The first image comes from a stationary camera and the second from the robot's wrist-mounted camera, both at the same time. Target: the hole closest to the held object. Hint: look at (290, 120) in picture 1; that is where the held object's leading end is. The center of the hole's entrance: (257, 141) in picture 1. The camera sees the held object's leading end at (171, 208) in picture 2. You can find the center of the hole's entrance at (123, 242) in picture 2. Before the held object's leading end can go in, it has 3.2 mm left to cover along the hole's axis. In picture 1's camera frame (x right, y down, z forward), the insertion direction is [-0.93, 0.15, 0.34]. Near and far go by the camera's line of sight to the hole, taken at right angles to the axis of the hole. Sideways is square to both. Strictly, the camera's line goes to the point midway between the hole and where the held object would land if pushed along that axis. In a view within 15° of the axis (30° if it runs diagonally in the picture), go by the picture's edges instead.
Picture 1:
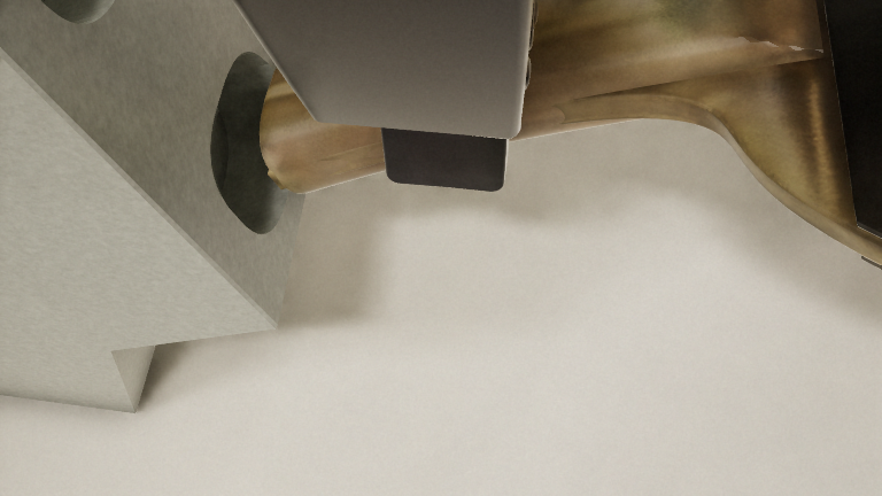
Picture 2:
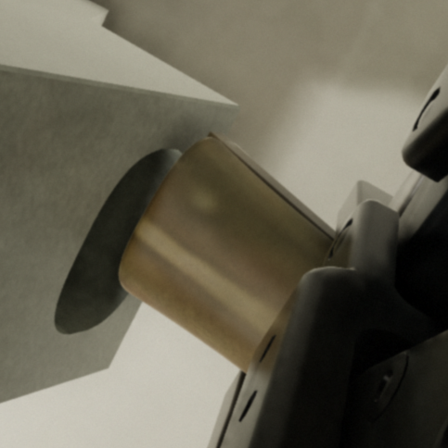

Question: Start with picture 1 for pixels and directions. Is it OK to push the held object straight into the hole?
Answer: Not yet. Tilt the held object's tail end 4° farther from the camera, pivoting on its leading end. Shift the held object 3 mm down in the image and 10 mm closer to the camera. Then push it straight in.
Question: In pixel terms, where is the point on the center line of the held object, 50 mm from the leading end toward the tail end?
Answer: (518, 71)
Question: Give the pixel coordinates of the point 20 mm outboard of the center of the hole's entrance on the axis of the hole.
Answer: (347, 121)
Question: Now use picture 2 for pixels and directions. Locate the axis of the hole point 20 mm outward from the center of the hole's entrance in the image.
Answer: (211, 305)
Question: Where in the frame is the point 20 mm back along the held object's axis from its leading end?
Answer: (256, 275)
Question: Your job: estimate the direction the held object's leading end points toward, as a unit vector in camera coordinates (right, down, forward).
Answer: [-0.70, -0.50, 0.50]
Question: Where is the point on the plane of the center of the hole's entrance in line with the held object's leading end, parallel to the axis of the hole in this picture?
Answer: (157, 199)
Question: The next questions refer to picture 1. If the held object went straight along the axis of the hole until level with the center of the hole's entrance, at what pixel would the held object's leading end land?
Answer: (277, 123)
